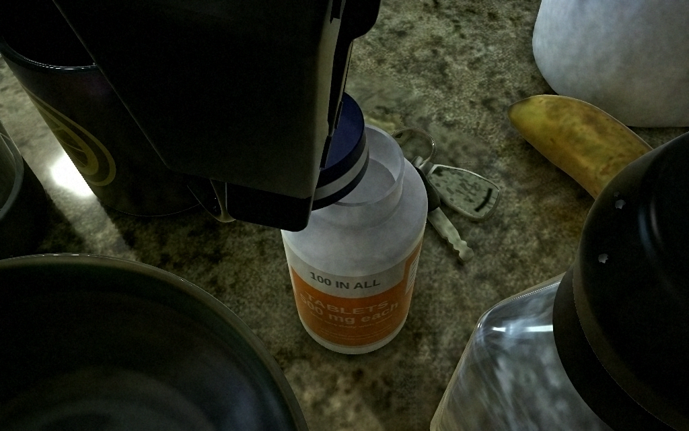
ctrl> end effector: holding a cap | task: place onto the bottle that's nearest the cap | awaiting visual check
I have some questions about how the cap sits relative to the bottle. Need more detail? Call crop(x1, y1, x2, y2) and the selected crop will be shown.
crop(120, 40, 440, 360)
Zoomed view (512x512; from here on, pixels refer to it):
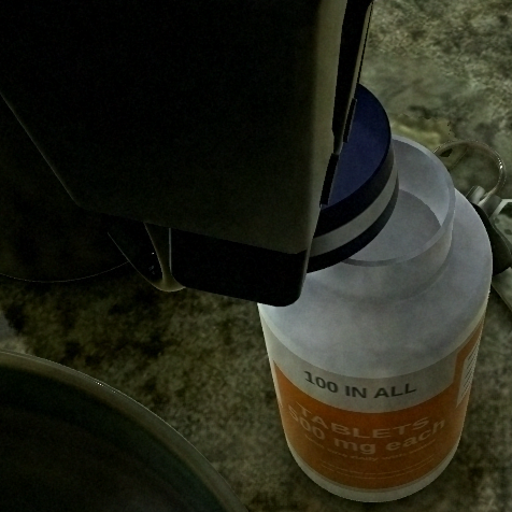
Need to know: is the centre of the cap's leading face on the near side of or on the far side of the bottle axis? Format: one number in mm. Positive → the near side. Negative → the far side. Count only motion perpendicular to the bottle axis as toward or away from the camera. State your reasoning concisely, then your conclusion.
Lower end at (289, 192), bottle at (371, 196)
Gap along the axis ≈ 4.9 mm
Pushed straight on, it lands at (291, 208)
Its miss has a component of 7.0 px to the near side
Scale that way ≈ 4.28 px/mm
Offset = 7.0 / 4.28 = 1.6 mm
So: 1.6
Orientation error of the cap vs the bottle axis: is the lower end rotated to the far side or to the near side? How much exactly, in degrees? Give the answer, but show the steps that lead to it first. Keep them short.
If it were straight, the cap would be seen about 38° from end-on
It's seen about 44° from end-on
Its rear end leans 44 - 38 = 6° to the far side, so its lower end points to the near side
So: 6 deg to the near side
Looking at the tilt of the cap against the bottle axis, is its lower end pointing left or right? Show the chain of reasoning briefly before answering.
Lower end at (289, 192)
10 mm back along its center line: (281, 152)
If it were straight, that would be at (284, 157)
The difference has a component of 3.5 px left
At about 5.75 px/mm, that's 3.5 / 5.75 = 0.6 mm
Its rear end leans asin(0.6 / 10) = 3° that way, so its lower end points right
So: right
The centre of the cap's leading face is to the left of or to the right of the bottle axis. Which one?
left
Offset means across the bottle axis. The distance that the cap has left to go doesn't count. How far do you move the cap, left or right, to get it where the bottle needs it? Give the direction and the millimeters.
15.2 mm right
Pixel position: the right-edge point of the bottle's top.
(456, 190)
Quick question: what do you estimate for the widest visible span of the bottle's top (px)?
169
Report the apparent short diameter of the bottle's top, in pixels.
134
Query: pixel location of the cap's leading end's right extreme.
(398, 180)
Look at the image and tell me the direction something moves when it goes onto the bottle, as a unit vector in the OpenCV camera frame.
[0.01, 0.53, 0.85]
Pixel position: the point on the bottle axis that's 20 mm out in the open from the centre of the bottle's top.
(371, 125)
